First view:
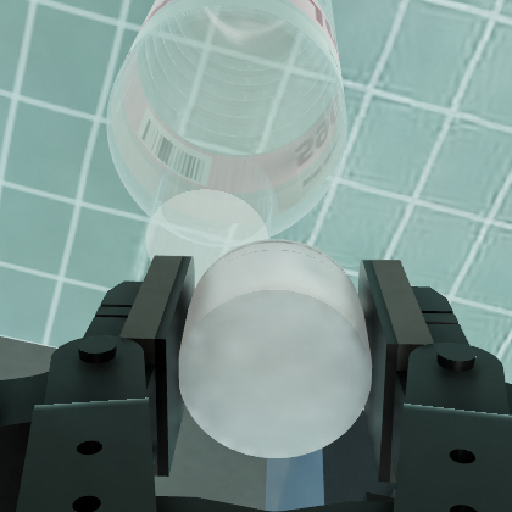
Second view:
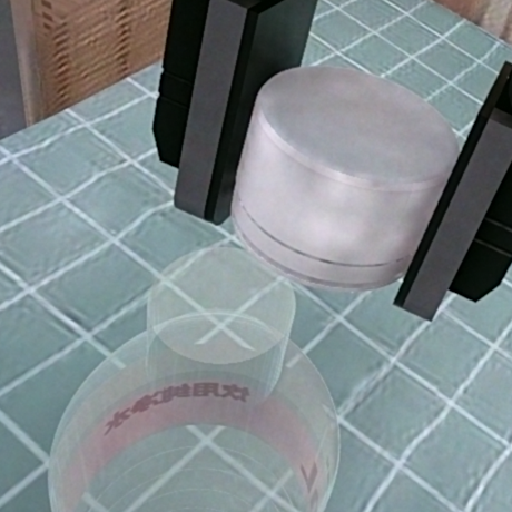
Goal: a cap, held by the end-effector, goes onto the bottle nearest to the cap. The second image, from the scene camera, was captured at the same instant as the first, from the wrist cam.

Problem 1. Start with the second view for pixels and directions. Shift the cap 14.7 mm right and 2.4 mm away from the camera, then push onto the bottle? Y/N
No. That move goes the wrong way. Tilt the cap's tail end 4° left and 9° towards the camera, pivoting on its leading end. Move the cap 14.7 mm left and 2.4 mm away from the camera. Then slide it straight on.
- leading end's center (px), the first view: (275, 318)
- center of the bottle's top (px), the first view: (207, 244)
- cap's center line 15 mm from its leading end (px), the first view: (274, 359)
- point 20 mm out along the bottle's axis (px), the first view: (198, 298)
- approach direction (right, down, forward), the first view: [0.04, -0.48, 0.88]
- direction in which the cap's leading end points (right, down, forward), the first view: [0.03, -0.32, 0.95]
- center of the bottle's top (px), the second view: (224, 301)
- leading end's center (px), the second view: (329, 223)
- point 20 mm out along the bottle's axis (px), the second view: (233, 232)
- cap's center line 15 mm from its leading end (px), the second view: (353, 150)
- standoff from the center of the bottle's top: 29.1 mm
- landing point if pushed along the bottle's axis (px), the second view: (302, 324)
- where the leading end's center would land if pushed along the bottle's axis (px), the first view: (277, 236)

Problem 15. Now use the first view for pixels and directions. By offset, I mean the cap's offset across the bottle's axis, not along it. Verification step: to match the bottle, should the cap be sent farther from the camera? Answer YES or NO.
YES

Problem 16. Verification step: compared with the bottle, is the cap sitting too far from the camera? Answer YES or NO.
NO

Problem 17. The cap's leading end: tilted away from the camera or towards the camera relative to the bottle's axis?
away
